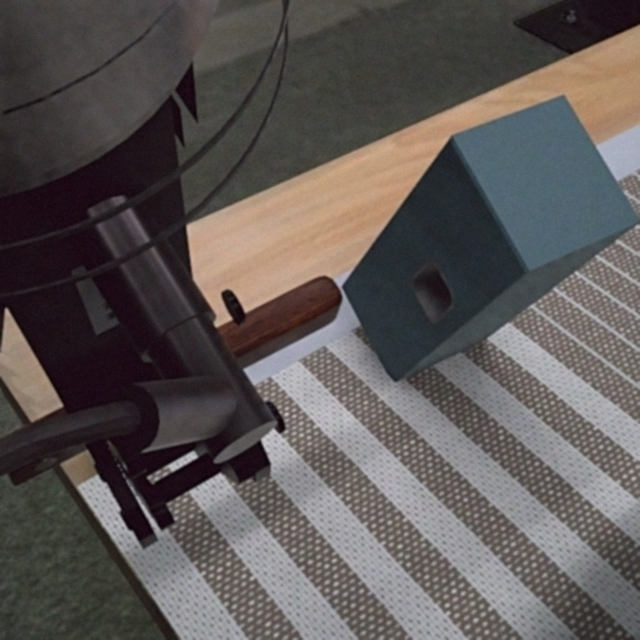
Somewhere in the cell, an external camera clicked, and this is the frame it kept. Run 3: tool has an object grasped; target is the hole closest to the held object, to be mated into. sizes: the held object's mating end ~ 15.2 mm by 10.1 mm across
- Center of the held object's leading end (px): x=335, y=294
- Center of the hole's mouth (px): x=431, y=292
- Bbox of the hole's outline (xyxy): [413, 264, 451, 319]
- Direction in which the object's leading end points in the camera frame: [0.83, -0.43, 0.36]
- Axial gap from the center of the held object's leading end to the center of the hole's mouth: 26.8 mm
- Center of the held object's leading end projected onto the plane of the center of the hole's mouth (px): x=417, y=260
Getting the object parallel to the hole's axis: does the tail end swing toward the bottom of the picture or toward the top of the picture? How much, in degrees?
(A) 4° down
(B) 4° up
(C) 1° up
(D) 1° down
B
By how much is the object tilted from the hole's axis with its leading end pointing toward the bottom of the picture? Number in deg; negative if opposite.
-4
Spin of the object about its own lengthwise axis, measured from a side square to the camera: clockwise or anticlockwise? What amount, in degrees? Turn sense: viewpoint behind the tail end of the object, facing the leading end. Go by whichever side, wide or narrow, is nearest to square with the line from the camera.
20° anticlockwise
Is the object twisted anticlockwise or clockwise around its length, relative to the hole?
Anticlockwise
